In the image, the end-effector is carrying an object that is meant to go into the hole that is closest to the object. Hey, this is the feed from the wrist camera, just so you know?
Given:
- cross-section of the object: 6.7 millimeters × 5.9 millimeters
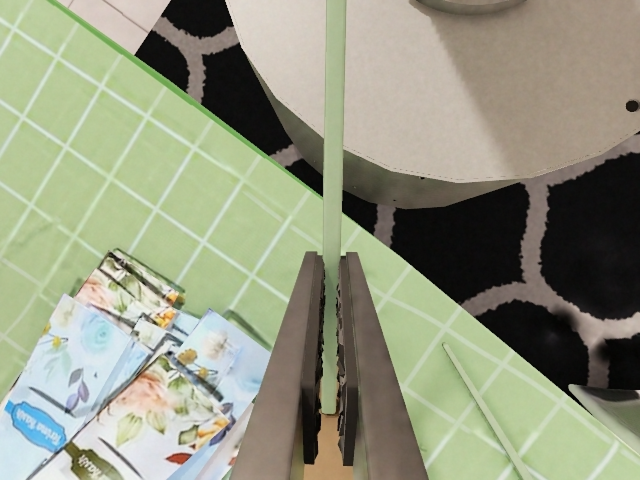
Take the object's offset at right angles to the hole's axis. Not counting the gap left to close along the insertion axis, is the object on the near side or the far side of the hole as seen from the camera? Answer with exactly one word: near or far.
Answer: near
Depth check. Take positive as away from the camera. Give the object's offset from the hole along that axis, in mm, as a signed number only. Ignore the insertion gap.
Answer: -3
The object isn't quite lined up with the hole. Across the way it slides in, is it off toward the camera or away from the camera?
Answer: toward
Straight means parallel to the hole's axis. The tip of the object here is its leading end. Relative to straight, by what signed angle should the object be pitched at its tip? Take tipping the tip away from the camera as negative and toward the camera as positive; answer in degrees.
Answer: -2°
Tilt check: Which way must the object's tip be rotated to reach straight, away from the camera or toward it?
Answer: The tip must be rotated 2° away from the camera.
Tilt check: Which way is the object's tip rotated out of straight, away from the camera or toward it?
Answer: The tip is rotated 2° toward the camera.
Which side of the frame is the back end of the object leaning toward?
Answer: Right
